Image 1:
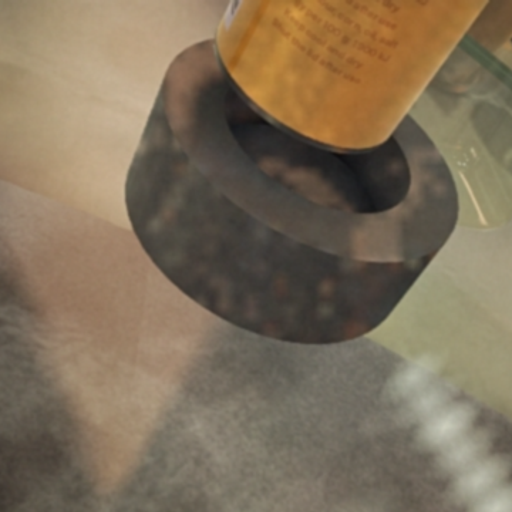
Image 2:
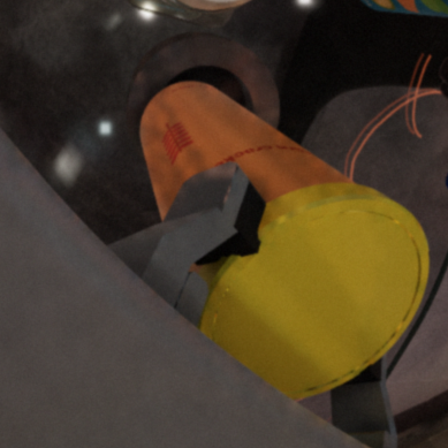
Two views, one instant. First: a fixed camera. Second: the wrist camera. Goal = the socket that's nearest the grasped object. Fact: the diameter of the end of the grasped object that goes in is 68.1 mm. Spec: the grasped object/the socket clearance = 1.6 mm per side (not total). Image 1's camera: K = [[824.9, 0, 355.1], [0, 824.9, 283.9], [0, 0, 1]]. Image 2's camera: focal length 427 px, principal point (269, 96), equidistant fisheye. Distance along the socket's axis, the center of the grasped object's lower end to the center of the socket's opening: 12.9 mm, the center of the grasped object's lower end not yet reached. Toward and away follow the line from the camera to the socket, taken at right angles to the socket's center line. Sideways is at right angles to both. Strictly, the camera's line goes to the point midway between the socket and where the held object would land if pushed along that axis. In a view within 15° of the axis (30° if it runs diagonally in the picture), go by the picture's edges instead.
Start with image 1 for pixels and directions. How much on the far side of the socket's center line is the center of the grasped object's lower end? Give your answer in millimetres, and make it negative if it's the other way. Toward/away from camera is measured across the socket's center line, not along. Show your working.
Image 1: leading end at (305, 82), socket at (321, 138)
Image 2: leading end at (188, 129), socket at (205, 115)
Let g be the gap along the axis, d the offset away from image 1's camera, and s the offset to the right in image 1
s ≈ -13.8 mm
In image 1 it looks 13.9 mm out along the axis: 0.85 g + 0.53 d + 0.01 s = 13.9
In image 2 it looks 2.2 mm out along the axis: 0.3 g - 0.91 d - 0.27 s = 2.2
Solving: g = 12.8 mm, d = 5.9 mm
=> 5.9
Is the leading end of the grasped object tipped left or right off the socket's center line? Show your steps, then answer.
Leading end at (305, 82)
30 mm back along its center line: (349, 11)
If it were straight, that would be at (344, 7)
The difference has a component of 5.6 px right
At about 3.19 px/mm, that's 5.6 / 3.19 = 1.8 mm
Its tail end leans asin(1.8 / 30) = 3° that way, so its leading end points left
=> left
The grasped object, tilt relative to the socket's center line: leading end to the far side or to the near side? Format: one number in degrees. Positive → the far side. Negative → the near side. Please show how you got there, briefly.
Leading end at (305, 82)
30 mm back along its center line: (349, 11)
If it were straight, that would be at (344, 7)
The difference has a component of 0.4 px to the near side
At about 1.3 px/mm, that's 0.4 / 1.3 = 0.3 mm
Its tail end leans asin(0.3 / 30) = 1° that way, so its leading end points to the far side
=> 1
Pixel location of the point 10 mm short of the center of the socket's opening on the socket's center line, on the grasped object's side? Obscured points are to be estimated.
(333, 116)
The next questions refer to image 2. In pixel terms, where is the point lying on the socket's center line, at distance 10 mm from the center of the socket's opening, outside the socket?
(207, 118)
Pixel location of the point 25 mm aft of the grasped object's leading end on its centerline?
(195, 139)
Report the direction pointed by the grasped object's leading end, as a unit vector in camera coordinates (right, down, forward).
[-0.35, -0.18, 0.92]
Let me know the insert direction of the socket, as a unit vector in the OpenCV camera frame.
[-0.31, -0.22, 0.93]
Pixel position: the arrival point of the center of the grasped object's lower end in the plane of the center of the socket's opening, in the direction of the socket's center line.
(186, 124)
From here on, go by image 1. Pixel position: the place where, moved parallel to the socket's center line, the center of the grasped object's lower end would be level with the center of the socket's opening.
(290, 111)
